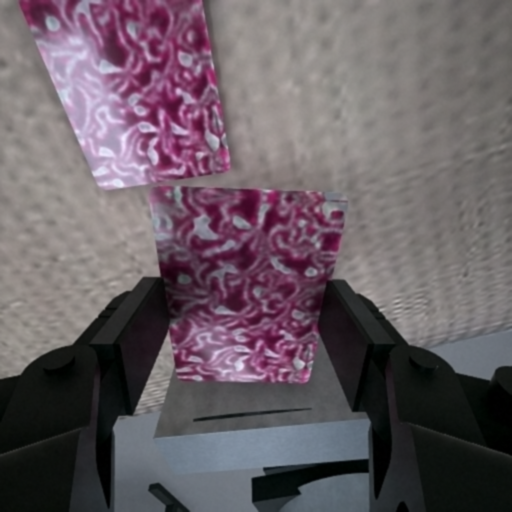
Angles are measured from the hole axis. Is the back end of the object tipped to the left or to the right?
right
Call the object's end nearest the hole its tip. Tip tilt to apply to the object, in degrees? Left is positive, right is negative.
-10.3°
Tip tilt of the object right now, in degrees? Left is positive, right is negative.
+10.3°
